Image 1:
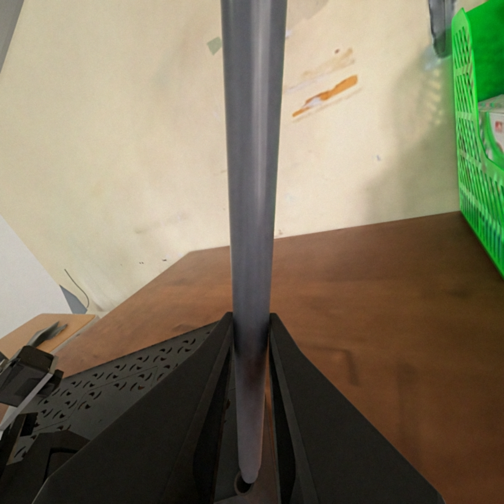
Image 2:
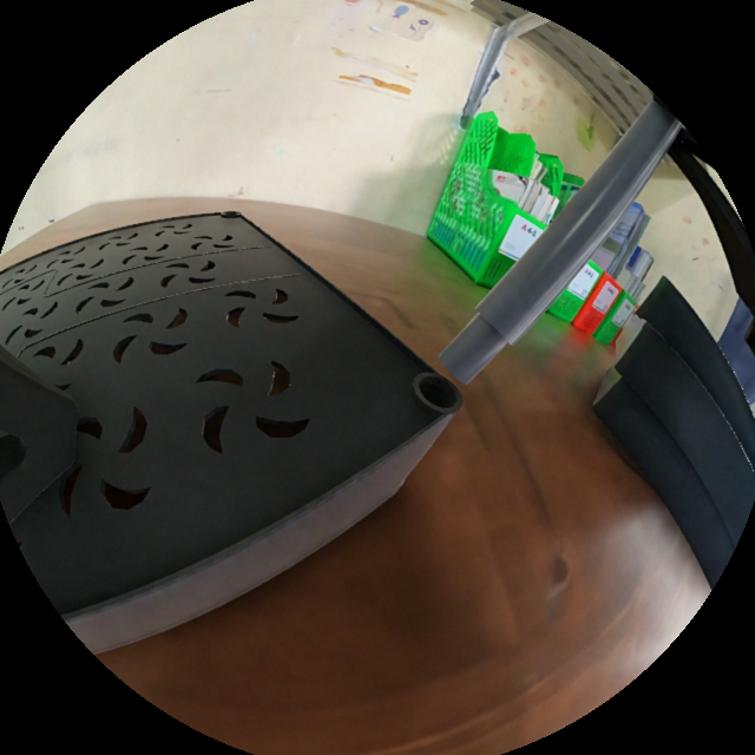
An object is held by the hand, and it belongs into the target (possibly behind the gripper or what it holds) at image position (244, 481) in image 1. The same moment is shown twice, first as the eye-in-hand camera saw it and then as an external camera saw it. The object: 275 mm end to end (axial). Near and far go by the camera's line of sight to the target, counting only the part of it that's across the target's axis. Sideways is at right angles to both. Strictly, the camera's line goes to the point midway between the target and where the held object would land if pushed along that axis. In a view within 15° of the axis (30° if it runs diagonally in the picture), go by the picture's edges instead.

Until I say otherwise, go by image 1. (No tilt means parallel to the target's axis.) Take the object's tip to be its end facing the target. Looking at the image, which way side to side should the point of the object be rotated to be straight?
Right
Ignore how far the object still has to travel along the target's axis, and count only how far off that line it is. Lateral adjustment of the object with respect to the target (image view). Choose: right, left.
Left
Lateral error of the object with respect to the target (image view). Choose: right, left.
Right
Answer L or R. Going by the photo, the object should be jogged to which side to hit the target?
L
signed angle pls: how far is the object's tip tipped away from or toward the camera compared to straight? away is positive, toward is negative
+19°
